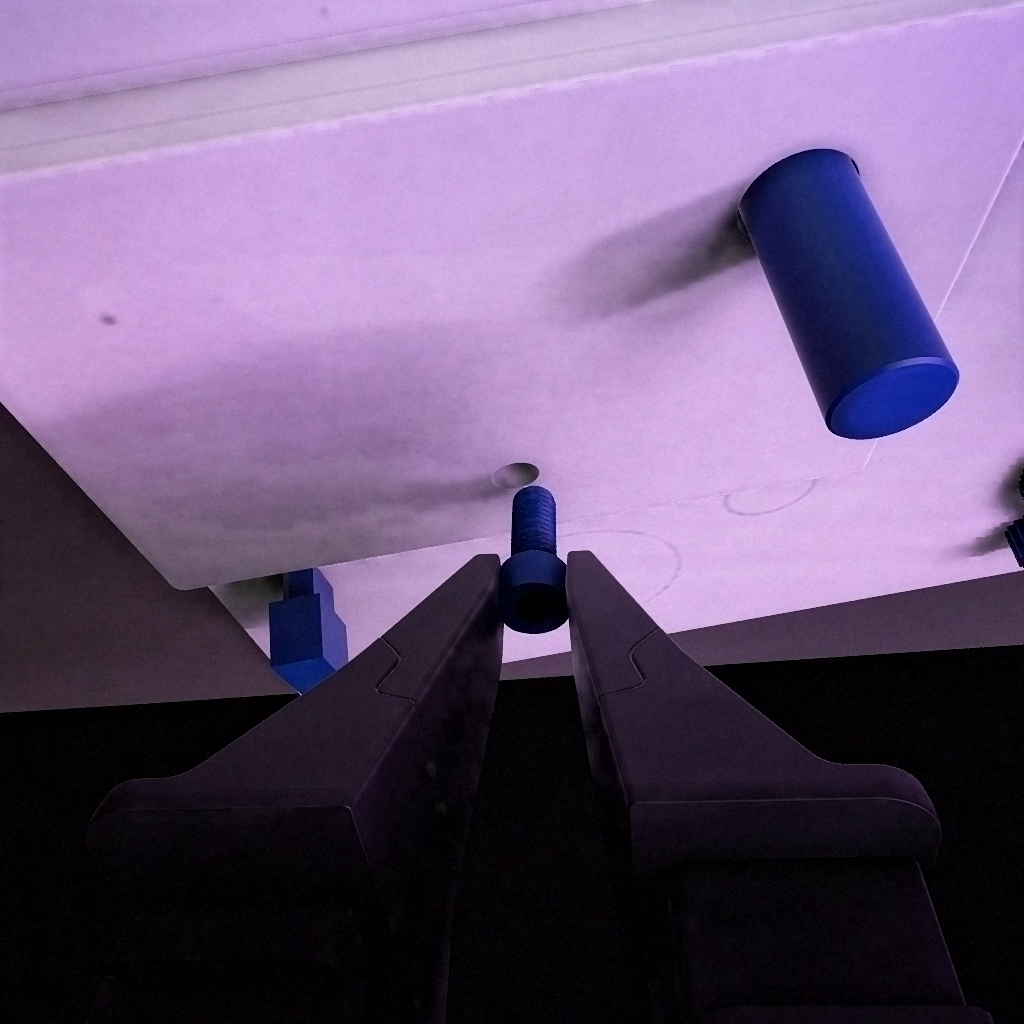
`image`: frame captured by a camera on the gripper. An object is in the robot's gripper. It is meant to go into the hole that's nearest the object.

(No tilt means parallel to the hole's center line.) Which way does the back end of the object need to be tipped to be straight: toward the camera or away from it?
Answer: The back end needs to be tipped away from the camera.
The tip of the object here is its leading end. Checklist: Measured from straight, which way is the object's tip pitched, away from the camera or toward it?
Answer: The tip is pitched 21° away from the camera.
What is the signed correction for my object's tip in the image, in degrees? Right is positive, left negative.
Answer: -7°
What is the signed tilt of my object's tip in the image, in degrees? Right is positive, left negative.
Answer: 7°
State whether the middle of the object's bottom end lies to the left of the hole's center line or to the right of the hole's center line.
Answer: right
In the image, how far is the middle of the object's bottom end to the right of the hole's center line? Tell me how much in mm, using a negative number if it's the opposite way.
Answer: 2.5
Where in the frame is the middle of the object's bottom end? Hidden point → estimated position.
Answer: (534, 502)
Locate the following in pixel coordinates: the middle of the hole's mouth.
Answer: (515, 476)
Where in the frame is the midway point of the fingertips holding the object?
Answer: (541, 567)
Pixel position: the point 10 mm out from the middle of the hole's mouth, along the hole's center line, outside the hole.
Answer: (524, 521)
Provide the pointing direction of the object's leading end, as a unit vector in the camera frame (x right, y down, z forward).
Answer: [0.01, -0.65, 0.76]
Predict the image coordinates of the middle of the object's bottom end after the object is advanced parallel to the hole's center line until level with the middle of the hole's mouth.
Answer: (528, 474)
